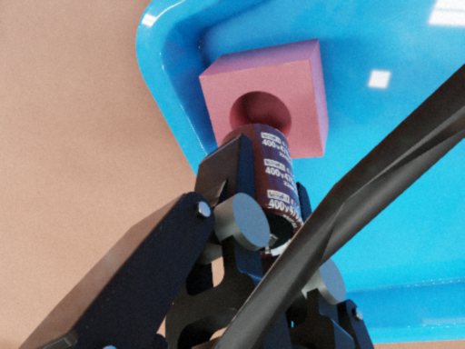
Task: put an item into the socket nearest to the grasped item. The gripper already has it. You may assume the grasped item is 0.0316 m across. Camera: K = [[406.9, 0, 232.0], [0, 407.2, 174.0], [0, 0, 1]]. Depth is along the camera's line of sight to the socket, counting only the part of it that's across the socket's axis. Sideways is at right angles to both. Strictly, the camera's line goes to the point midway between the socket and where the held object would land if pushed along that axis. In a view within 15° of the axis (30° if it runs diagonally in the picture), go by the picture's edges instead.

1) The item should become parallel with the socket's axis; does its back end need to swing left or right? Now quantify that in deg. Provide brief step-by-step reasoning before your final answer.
Leading end at (253, 150)
20 mm back along its center line: (256, 182)
If it were straight, that would be at (242, 173)
The difference has a component of 16.4 px right
At about 2.44 px/mm, that's 16.4 / 2.44 = 6.7 mm
Its back end leans asin(6.7 / 20) = 20° that way, so its leading end points left
So: 20° left
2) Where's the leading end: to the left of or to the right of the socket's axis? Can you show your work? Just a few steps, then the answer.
Leading end at (253, 150), socket at (259, 121)
Gap along the axis ≈ 31.6 mm
Pushed straight in, it lands at (267, 121)
Its miss has a component of 7.1 px right
Scale that way ≈ 1.95 px/mm
Offset = 7.1 / 1.95 = 3.6 mm
So: Right
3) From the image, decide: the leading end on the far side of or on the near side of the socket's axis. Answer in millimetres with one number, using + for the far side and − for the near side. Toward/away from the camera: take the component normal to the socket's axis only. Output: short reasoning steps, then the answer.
Leading end at (253, 150), socket at (259, 121)
Gap along the axis ≈ 31.6 mm
Pushed straight in, it lands at (267, 121)
Its miss has a component of 3.2 px to the near side
Scale that way ≈ 1.76 px/mm
Offset = 3.2 / 1.76 = 1.8 mm
So: -1.8
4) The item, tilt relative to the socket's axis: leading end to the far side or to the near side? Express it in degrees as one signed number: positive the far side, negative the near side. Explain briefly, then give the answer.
Leading end at (253, 150)
20 mm back along its center line: (256, 182)
If it were straight, that would be at (242, 173)
The difference has a component of 3.7 px to the far side
At about 2.0 px/mm, that's 3.7 / 2.0 = 1.8 mm
Its back end leans asin(1.8 / 20) = 5° that way, so its leading end points to the near side
So: -5
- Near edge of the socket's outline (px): (272, 94)
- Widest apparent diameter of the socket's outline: 63 px
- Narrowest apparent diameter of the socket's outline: 57 px
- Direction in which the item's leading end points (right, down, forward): [-0.02, -0.70, 0.71]
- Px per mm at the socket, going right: 1.9
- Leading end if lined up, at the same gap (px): (244, 150)
